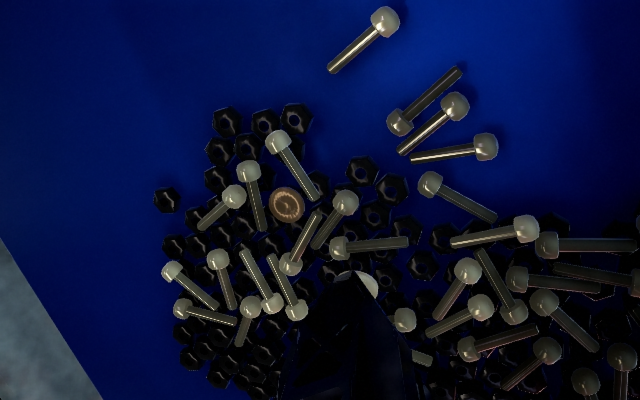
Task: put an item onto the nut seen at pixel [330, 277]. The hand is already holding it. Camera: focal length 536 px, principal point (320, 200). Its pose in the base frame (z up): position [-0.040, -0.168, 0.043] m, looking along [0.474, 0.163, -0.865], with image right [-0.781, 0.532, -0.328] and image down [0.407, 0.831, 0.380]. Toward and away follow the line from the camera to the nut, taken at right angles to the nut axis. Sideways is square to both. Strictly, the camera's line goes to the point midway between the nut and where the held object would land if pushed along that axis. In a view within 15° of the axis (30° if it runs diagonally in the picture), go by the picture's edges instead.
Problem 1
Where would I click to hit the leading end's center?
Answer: (356, 285)
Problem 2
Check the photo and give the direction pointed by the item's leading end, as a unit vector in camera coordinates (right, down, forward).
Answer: [0.19, -0.64, 0.74]
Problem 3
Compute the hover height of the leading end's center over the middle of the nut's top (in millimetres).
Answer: 3.6 mm
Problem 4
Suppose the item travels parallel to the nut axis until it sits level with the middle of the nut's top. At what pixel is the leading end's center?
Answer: (360, 278)
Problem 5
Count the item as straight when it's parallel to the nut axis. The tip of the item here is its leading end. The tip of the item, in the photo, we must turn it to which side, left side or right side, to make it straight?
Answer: right
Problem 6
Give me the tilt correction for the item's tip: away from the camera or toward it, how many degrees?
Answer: Away from the camera, 13°
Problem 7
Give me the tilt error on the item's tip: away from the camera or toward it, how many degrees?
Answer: Toward the camera, 13°
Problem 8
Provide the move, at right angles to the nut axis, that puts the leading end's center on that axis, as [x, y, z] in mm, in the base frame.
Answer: [7.7, -3.6, 0.0]
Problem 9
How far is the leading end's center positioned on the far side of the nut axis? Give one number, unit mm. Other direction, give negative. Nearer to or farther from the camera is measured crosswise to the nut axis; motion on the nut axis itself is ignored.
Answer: -4.6
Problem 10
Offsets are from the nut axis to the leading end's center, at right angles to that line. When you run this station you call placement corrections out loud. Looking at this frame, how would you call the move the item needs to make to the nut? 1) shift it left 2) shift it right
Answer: 1
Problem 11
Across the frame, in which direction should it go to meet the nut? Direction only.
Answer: left
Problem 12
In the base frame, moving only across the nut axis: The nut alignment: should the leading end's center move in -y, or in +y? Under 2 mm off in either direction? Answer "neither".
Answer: -y
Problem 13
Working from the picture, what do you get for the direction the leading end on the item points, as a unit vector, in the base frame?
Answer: [-0.06, -0.31, -0.95]
